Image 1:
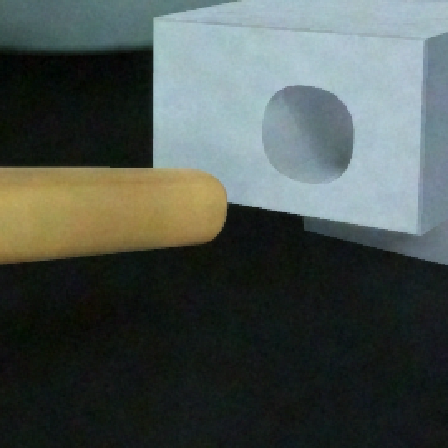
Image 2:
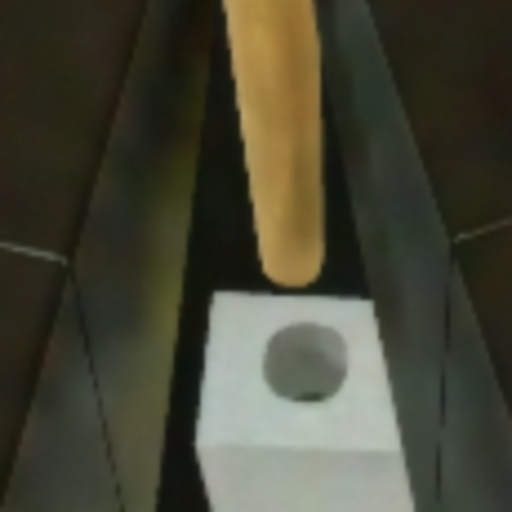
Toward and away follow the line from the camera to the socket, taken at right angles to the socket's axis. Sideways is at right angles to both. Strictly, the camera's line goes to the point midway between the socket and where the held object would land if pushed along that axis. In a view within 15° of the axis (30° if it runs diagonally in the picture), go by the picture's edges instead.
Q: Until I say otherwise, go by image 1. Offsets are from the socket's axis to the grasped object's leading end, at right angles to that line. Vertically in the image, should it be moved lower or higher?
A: Higher
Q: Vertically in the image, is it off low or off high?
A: Low
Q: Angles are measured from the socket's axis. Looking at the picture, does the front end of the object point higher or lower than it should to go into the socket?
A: lower
